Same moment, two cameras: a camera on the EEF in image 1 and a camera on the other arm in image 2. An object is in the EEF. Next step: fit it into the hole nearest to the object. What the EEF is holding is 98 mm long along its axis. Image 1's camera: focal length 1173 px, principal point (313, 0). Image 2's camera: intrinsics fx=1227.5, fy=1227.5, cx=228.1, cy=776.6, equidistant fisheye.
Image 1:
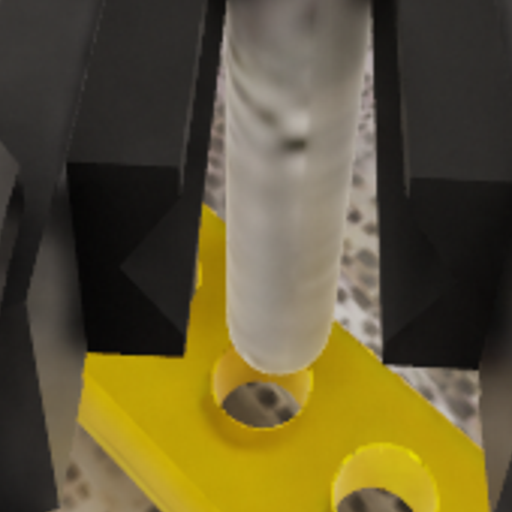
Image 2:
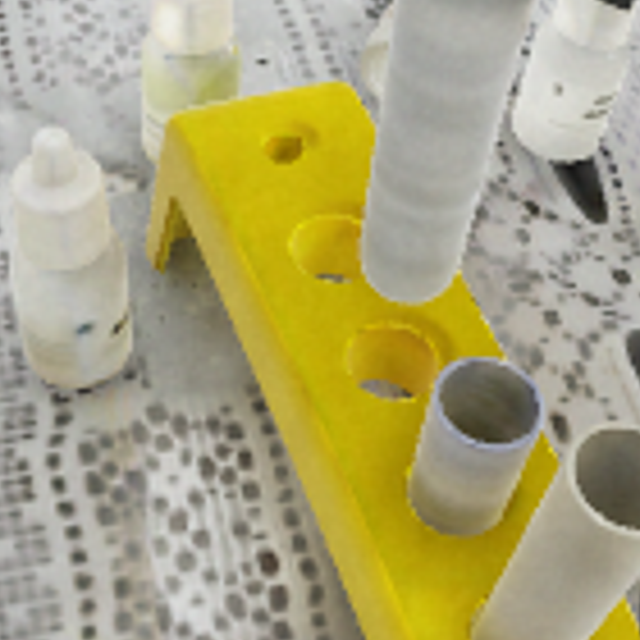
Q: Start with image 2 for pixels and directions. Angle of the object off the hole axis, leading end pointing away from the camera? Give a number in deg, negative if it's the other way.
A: +4

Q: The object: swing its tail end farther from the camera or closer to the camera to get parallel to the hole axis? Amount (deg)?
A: Farther, 4 degrees

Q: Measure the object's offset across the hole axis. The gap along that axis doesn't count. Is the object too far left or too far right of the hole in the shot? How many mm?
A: Left, 1.4 mm

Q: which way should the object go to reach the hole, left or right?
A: right

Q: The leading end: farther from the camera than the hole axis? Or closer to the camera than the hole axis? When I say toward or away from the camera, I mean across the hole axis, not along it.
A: Farther
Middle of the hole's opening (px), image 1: (262, 380)
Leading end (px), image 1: (278, 339)
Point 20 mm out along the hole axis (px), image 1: (266, 322)
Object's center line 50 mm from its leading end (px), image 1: (291, 127)
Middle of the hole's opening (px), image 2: (392, 361)
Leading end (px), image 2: (404, 275)
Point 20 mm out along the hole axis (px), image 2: (410, 290)
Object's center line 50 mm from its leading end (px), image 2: (452, 57)
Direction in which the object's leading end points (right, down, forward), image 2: [0.00, 0.21, 0.98]
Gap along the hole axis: 19.7 mm
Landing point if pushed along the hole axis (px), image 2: (388, 346)
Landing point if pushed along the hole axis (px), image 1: (274, 395)

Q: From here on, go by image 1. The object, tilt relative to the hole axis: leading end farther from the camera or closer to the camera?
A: Closer
